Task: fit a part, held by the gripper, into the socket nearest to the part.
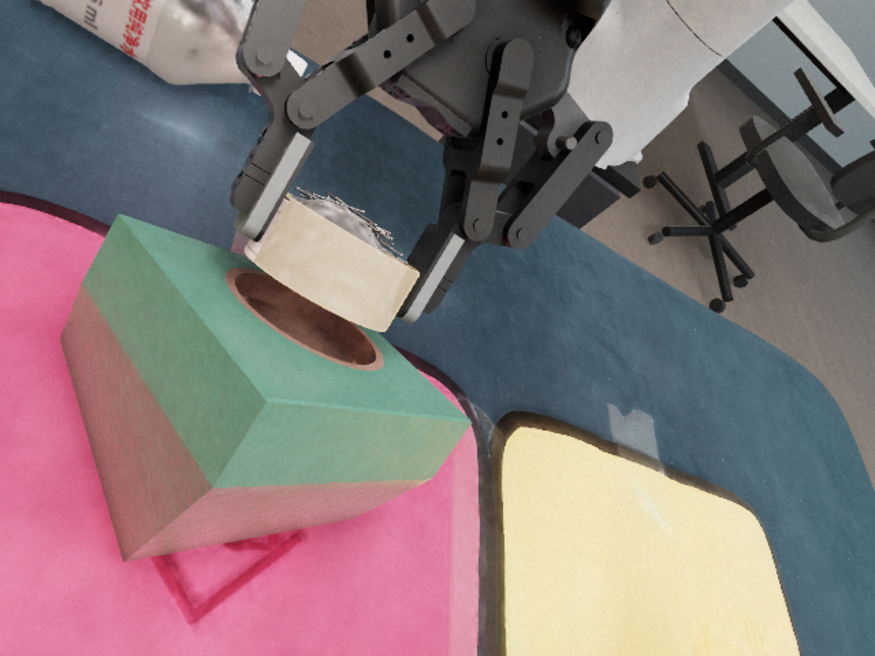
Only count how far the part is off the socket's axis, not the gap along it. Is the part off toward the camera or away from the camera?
toward the camera
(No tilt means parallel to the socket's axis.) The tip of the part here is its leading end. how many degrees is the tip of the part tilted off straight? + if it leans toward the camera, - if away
+6°
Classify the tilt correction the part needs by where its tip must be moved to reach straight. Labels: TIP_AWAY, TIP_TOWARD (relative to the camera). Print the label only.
TIP_AWAY
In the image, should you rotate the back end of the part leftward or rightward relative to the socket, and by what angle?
Rightward, 2°
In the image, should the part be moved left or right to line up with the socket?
Right
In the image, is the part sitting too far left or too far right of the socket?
Left
